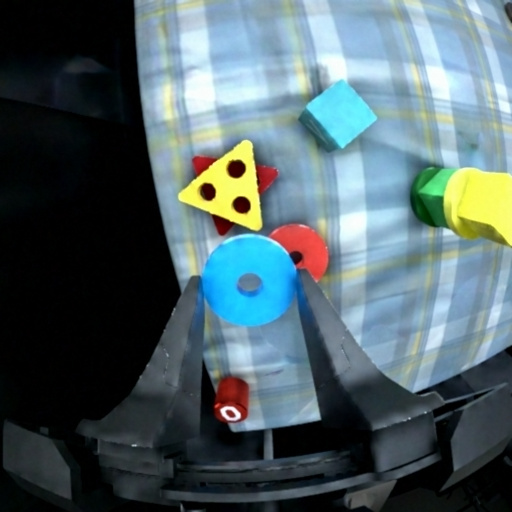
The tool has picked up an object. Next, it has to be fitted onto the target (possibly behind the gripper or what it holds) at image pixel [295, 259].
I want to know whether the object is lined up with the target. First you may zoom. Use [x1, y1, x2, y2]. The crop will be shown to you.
[100, 90, 390, 380]
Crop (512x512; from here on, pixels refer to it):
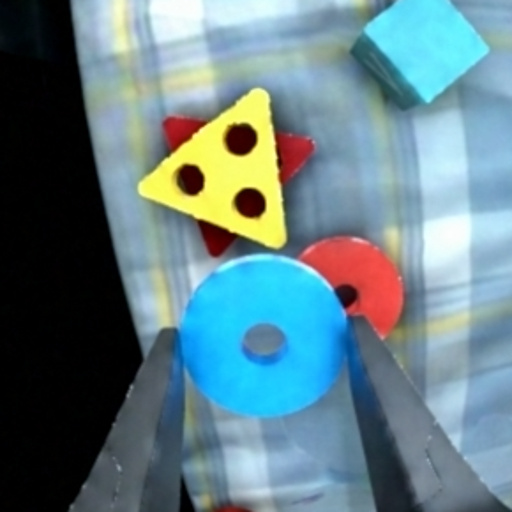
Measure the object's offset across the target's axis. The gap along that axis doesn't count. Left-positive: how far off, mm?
26.6 mm
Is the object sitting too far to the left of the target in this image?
Yes
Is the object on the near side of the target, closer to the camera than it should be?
Yes
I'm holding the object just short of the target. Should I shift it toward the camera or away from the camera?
I should shift it away from the camera.
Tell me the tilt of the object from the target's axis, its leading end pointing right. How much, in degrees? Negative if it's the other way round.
-3
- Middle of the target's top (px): [344, 299]
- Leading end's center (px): [263, 333]
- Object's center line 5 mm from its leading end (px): [264, 340]
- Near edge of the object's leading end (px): [247, 255]
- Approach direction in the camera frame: [0.01, -0.28, 0.96]
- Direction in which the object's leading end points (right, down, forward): [-0.05, -0.28, 0.96]
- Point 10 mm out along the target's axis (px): [348, 308]
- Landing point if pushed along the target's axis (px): [268, 290]
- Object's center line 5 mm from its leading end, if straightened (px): [263, 340]
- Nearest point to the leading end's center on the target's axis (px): [364, 344]
